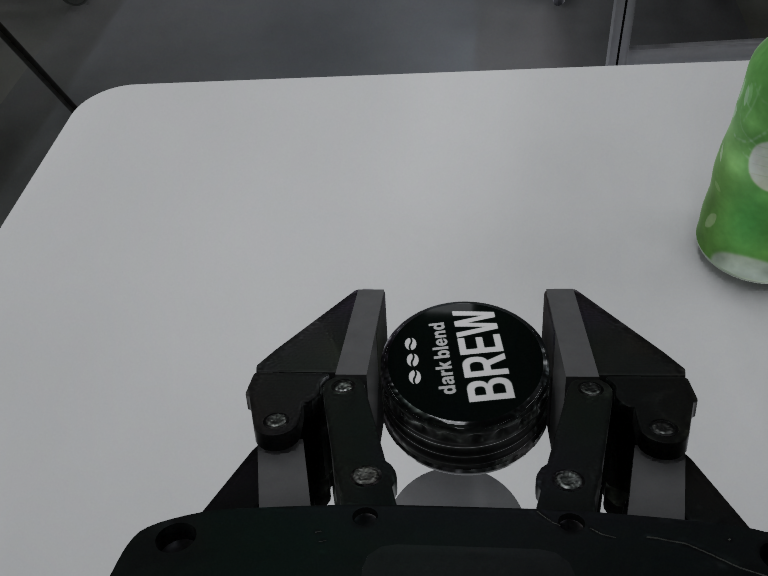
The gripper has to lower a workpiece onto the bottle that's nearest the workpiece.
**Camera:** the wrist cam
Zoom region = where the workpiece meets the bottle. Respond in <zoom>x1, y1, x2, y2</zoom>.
<zoom>310, 236, 650, 576</zoom>
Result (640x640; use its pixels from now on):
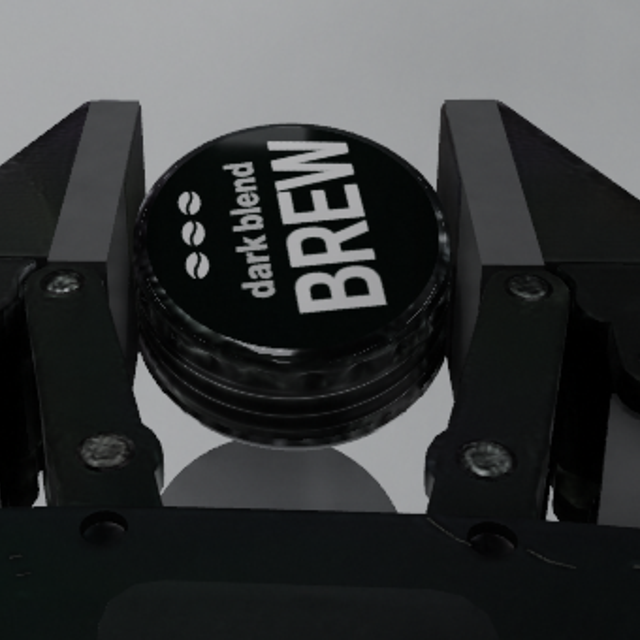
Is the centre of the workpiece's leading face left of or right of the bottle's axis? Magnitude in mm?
3.5 mm right
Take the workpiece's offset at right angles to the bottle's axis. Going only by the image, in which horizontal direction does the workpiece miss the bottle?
Rightward
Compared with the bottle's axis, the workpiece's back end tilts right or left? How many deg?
1° right
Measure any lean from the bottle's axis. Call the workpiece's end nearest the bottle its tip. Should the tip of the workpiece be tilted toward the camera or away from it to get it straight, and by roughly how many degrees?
Away from the camera, 4°
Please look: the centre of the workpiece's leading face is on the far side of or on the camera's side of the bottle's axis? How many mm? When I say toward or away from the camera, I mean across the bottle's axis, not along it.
19.5 mm to the far side
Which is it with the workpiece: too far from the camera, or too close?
Too far from the camera, 19.5 mm.
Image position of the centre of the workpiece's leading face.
(290, 323)
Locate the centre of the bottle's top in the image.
(274, 553)
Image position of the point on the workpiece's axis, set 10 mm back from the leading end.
(290, 272)
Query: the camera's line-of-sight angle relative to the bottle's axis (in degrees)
25
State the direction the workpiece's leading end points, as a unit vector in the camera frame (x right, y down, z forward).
[0.08, 0.72, 0.69]
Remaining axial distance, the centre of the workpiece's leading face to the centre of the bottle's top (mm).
22.7 mm
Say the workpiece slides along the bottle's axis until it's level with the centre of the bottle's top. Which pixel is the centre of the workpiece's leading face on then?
(294, 416)
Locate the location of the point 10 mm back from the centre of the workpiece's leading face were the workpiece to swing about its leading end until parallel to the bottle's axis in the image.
(289, 276)
